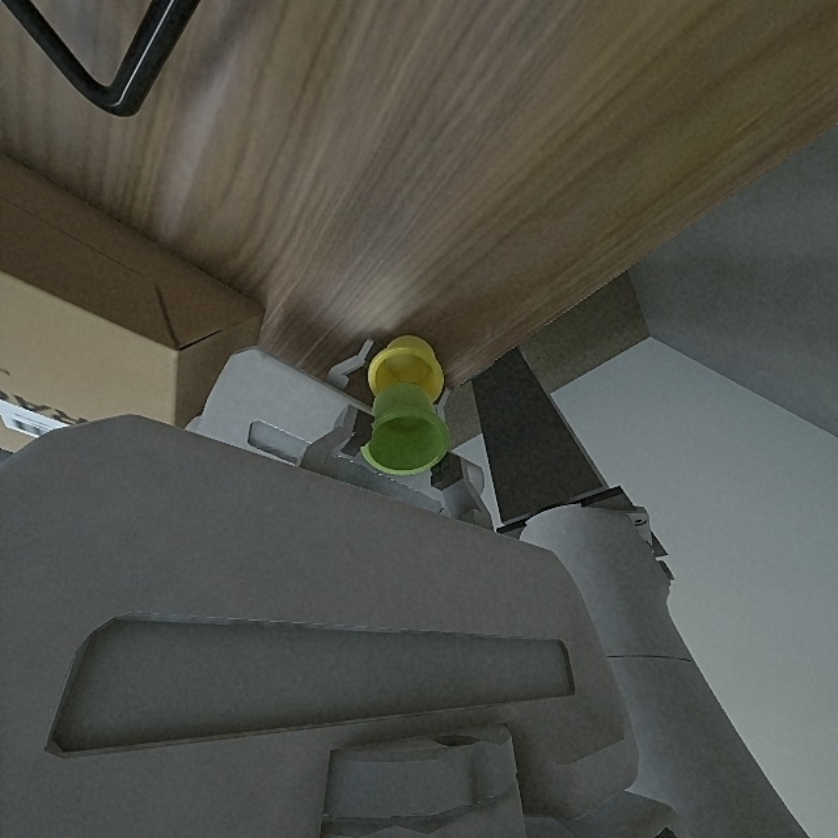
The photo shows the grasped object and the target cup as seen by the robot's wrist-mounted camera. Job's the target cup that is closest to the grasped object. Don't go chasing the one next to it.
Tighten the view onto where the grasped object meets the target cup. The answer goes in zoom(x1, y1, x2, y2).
zoom(340, 330, 500, 490)
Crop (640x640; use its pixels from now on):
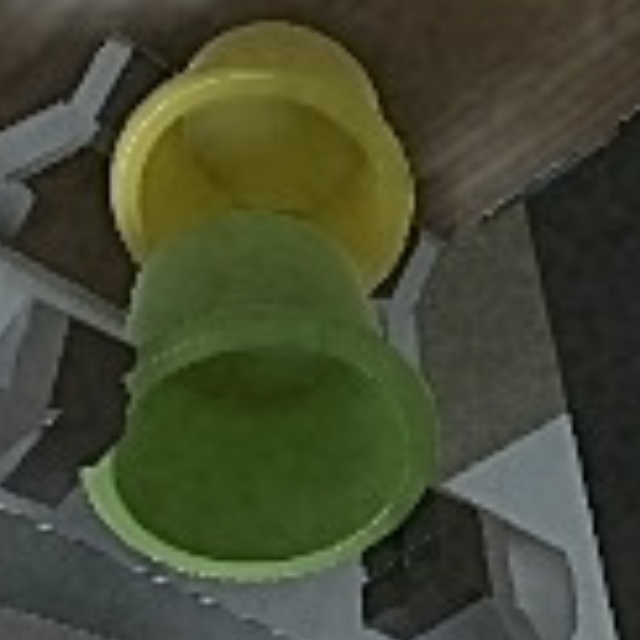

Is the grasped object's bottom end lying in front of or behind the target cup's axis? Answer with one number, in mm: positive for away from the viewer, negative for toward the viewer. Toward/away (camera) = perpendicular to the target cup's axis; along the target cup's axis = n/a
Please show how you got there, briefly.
Leading end at (249, 311), target cup at (260, 210)
Gap along the axis ≈ 21.2 mm
Pushed straight in, it lands at (261, 243)
Its miss has a component of 32.9 px away from the viewer
Scale that way ≈ 4.65 px/mm
Offset = 32.9 / 4.65 = 7.1 mm
So: +7.1

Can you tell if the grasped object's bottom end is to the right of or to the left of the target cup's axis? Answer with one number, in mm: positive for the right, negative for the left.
+1.3

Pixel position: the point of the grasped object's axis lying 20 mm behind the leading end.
(256, 386)

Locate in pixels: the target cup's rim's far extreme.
(242, 307)

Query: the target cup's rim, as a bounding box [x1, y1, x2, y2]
[137, 94, 382, 309]

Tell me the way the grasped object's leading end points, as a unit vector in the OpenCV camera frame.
[-0.10, -0.61, 0.78]

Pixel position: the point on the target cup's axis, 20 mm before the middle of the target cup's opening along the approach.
(248, 272)

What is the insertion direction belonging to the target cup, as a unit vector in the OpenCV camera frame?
[0.05, -0.63, 0.78]

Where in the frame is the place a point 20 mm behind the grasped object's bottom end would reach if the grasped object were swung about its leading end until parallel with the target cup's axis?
(235, 388)
